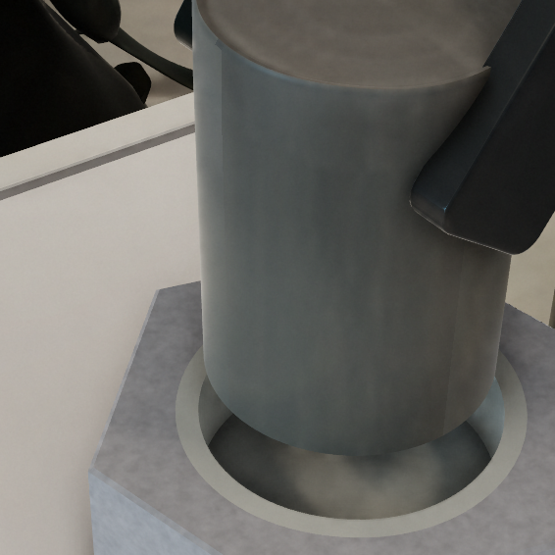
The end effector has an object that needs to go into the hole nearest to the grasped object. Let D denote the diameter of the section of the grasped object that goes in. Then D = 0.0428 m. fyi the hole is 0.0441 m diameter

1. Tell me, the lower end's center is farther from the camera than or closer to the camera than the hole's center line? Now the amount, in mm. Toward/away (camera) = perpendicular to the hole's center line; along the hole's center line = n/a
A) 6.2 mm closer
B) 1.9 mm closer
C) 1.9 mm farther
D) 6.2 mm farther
D
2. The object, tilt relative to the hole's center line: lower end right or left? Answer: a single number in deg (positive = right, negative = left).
0
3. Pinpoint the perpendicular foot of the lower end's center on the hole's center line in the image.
(353, 385)
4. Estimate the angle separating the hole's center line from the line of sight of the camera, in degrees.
46
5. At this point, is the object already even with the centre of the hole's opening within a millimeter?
no
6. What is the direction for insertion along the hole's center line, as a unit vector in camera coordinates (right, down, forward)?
[-0.05, 0.76, 0.65]
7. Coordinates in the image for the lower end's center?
(350, 356)
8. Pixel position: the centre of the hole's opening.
(352, 405)
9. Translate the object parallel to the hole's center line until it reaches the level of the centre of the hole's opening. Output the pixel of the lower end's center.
(349, 375)
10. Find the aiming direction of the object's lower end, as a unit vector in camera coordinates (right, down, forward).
[-0.05, 0.76, 0.65]
